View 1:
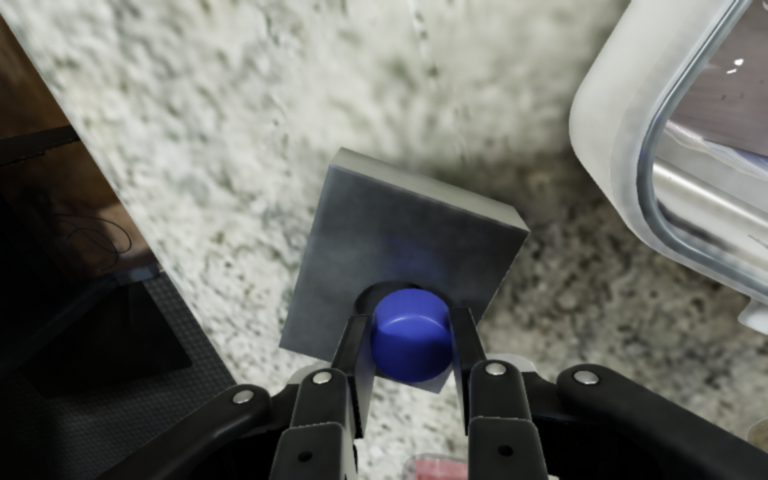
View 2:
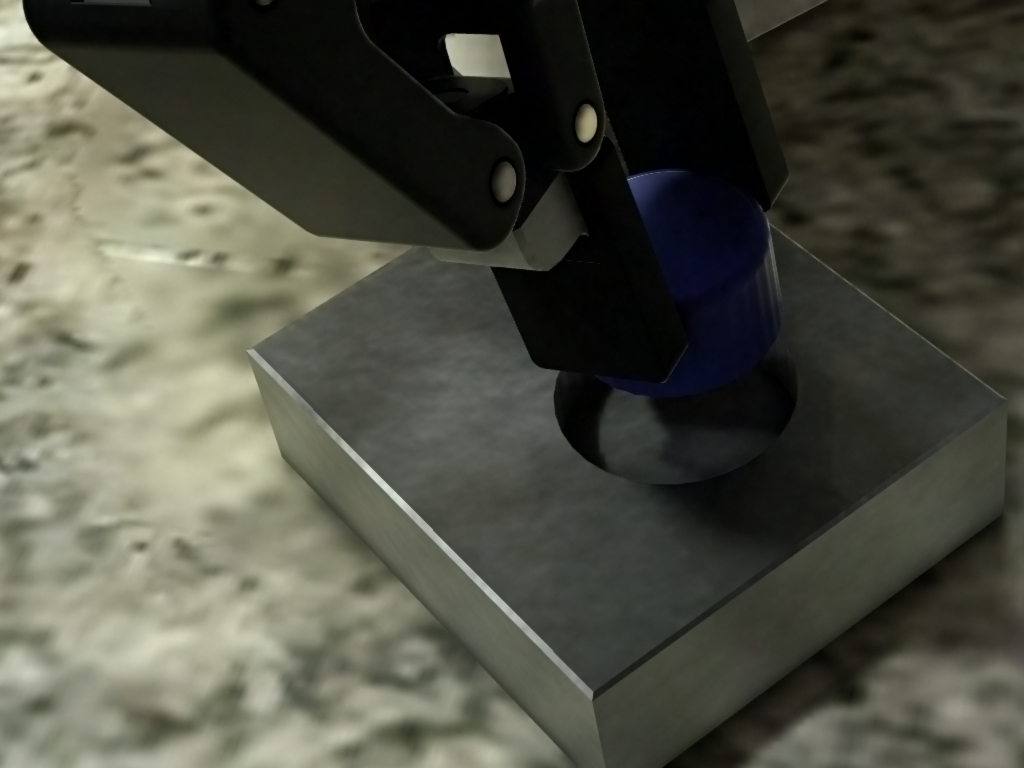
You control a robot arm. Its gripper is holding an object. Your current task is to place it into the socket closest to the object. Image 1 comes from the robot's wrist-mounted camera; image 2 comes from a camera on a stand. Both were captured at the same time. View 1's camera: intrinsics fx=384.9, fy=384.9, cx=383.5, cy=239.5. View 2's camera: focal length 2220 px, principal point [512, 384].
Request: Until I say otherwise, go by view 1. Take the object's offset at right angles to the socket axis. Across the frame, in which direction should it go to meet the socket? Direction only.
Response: left
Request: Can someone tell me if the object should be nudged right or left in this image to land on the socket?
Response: It should be nudged left.
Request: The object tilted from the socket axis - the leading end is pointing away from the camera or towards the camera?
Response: Away
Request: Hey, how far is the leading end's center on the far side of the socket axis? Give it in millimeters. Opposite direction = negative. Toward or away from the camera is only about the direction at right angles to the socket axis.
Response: -3
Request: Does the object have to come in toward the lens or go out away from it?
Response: out
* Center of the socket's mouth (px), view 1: [395, 317]
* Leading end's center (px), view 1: [411, 323]
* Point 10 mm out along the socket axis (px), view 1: [394, 333]
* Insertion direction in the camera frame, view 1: [0.06, -0.43, 0.90]
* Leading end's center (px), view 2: [676, 318]
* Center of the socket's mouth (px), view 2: [675, 389]
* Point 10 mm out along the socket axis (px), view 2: [669, 342]
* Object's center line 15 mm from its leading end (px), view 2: [663, 244]
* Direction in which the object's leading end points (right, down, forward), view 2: [0.18, 0.67, 0.72]
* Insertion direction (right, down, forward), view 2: [0.14, 0.66, 0.73]
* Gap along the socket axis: 7 mm
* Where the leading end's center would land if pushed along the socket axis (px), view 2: [680, 352]
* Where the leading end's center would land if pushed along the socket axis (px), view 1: [411, 311]
